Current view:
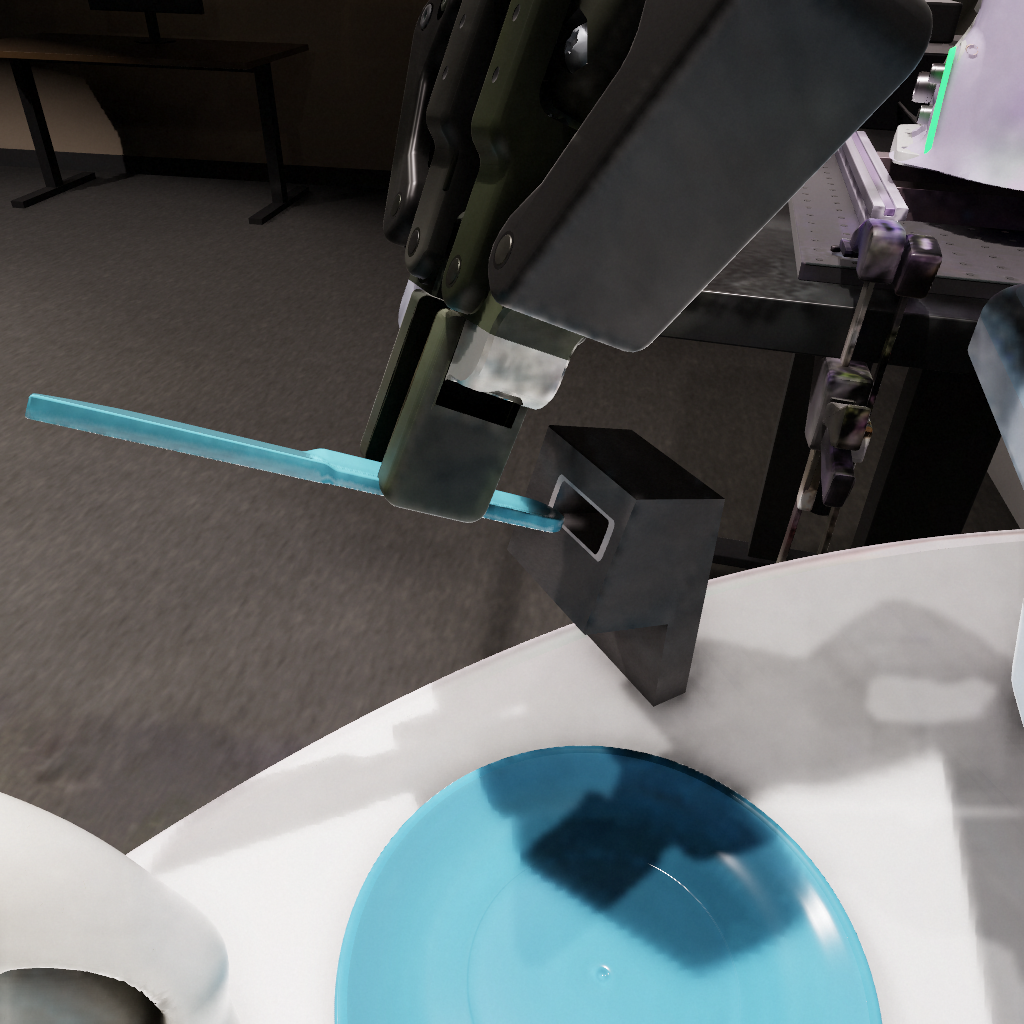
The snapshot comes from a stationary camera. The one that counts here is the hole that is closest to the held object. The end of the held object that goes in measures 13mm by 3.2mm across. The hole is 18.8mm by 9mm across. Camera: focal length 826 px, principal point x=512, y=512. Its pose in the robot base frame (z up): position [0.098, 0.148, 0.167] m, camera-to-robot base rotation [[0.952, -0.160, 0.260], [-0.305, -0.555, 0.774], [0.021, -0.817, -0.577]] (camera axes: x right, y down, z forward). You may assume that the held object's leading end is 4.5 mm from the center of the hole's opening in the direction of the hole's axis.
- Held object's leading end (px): x=559, y=519
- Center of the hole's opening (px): x=579, y=516
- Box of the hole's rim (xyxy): [550, 479, 610, 556]
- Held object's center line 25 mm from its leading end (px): x=461, y=496
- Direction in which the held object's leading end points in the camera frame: [0.85, 0.19, 0.50]
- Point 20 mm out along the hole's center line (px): x=506, y=518
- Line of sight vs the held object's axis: 57 degrees
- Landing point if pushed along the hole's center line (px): x=574, y=519
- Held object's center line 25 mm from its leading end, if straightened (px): x=463, y=521
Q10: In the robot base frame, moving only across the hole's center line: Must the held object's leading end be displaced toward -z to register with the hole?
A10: No
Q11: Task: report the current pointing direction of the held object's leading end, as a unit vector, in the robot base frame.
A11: [0.90, 0.02, -0.43]
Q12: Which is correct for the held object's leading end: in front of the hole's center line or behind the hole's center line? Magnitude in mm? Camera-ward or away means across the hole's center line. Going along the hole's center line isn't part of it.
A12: 1.6 mm behind
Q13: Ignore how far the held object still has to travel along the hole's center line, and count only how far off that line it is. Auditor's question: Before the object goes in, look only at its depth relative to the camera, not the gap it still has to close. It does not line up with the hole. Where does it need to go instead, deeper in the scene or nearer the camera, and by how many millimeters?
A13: Nearer the camera, 1.6 mm
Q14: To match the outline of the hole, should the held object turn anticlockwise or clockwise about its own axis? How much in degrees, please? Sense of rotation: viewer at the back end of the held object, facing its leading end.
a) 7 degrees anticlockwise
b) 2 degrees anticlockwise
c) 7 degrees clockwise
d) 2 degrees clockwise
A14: c
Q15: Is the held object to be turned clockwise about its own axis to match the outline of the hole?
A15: Yes
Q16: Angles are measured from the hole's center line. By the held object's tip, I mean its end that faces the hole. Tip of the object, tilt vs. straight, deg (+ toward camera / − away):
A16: 4°
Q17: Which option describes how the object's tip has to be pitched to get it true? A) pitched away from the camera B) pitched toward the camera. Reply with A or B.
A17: A
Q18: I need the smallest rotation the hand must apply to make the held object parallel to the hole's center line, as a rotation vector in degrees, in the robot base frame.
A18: [5, -7, 9]
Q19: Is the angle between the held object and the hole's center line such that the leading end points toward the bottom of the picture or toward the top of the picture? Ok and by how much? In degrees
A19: 12 degrees down
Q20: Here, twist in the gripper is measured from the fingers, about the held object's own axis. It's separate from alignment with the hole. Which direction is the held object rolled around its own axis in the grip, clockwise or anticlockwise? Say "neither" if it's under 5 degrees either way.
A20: neither
